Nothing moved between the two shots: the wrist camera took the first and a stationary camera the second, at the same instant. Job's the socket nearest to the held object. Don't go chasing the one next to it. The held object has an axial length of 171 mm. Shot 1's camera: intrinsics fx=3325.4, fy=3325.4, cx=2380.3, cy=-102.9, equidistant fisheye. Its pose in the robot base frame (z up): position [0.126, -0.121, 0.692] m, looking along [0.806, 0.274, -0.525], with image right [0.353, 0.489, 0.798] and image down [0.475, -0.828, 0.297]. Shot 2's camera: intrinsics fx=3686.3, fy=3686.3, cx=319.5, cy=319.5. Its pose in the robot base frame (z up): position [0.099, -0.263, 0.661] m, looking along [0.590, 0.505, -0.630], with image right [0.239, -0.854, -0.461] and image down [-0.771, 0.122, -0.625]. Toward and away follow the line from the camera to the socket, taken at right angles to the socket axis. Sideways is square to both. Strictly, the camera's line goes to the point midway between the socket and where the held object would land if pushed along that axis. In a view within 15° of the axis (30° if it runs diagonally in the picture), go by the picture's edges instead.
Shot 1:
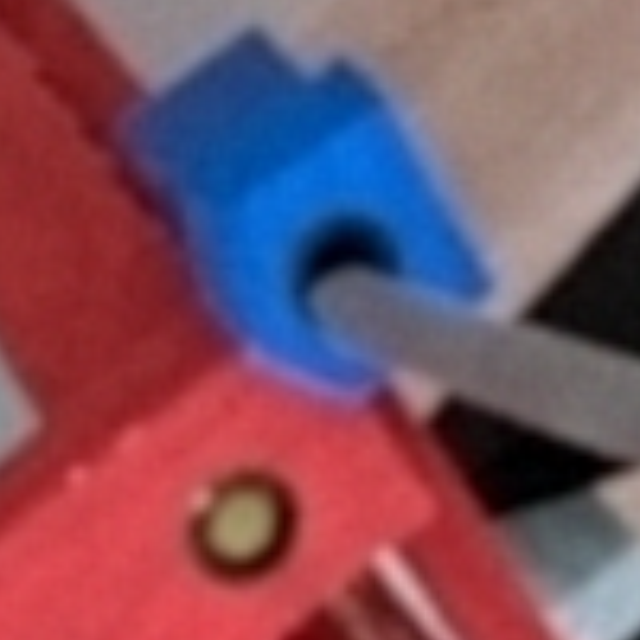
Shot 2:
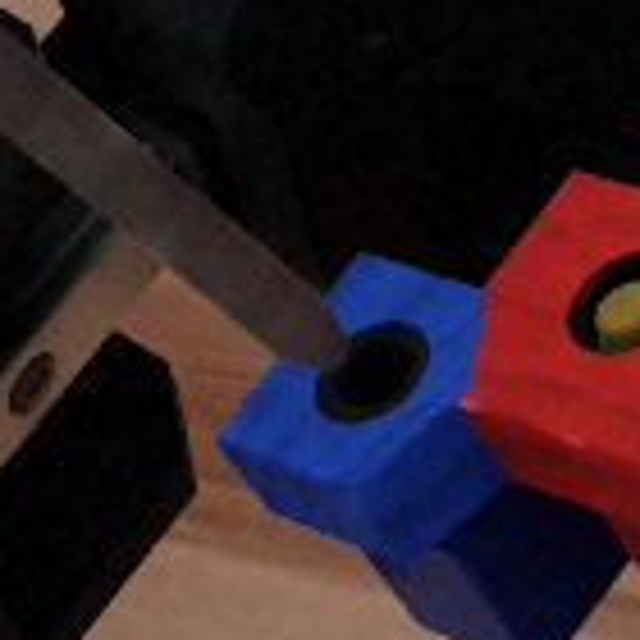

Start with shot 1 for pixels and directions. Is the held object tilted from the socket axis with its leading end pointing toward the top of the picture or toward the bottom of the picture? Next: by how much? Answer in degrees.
Down, 13 degrees
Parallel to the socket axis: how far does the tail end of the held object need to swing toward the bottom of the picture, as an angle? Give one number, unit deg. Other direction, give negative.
13
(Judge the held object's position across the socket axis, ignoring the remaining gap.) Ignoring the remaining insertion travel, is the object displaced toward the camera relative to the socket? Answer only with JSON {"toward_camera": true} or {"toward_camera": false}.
{"toward_camera": true}
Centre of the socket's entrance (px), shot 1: [344, 272]
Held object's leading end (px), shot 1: [327, 299]
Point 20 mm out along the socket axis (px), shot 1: [472, 412]
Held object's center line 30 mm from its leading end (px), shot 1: [582, 394]
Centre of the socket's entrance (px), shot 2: [371, 372]
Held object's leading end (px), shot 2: [338, 358]
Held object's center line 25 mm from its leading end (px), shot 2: [47, 117]
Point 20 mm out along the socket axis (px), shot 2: [215, 160]
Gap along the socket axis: 4.8 mm
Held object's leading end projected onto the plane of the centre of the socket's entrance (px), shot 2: [375, 407]
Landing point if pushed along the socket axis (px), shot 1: [298, 267]
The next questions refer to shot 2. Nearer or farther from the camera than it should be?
nearer
